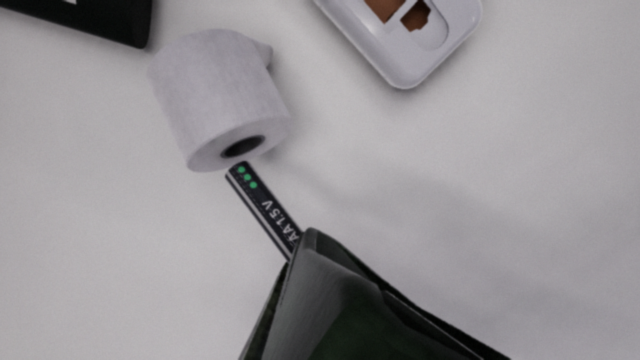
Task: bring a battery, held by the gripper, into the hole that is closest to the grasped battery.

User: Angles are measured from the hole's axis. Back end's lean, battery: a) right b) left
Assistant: a
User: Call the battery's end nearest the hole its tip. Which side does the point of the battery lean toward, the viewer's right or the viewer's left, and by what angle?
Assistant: The viewer's left, 11°
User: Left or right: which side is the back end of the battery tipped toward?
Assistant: Right
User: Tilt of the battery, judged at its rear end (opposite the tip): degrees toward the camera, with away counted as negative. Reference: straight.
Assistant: 9°
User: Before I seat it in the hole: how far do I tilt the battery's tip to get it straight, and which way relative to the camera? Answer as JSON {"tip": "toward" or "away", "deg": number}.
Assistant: {"tip": "toward", "deg": 9}
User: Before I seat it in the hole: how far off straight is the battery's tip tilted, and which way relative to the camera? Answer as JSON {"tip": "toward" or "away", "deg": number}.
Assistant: {"tip": "away", "deg": 9}
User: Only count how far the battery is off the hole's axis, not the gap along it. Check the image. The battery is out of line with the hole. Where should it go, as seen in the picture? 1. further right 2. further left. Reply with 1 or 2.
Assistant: 1
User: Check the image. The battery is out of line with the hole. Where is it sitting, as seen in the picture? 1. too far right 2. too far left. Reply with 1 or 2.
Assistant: 2
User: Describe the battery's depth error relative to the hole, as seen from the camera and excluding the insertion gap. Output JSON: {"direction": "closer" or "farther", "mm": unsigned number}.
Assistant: {"direction": "farther", "mm": 2}
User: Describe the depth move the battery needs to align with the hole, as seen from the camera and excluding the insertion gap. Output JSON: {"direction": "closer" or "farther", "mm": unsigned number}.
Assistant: {"direction": "closer", "mm": 2}
